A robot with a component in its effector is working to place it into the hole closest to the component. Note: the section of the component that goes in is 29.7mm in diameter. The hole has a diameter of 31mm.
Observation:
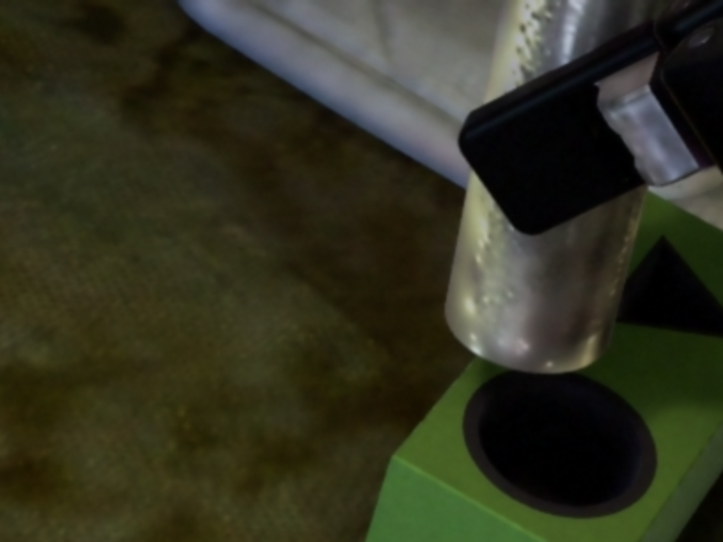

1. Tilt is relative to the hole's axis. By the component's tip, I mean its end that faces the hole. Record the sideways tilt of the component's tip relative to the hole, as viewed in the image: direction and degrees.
Right, 6°

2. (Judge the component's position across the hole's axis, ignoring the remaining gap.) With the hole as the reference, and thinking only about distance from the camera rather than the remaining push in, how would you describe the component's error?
Further from the camera than the target

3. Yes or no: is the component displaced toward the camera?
No

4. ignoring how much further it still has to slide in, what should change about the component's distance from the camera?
make it closer

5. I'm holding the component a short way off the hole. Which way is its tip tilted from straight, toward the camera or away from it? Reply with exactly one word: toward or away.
toward

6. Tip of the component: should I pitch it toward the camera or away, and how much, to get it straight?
Away, 8°

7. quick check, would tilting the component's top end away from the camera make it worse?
yes

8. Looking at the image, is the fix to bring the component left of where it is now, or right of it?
The fix is to bring it right.

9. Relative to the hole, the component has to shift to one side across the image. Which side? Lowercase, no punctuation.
right

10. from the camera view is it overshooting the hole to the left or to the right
to the left
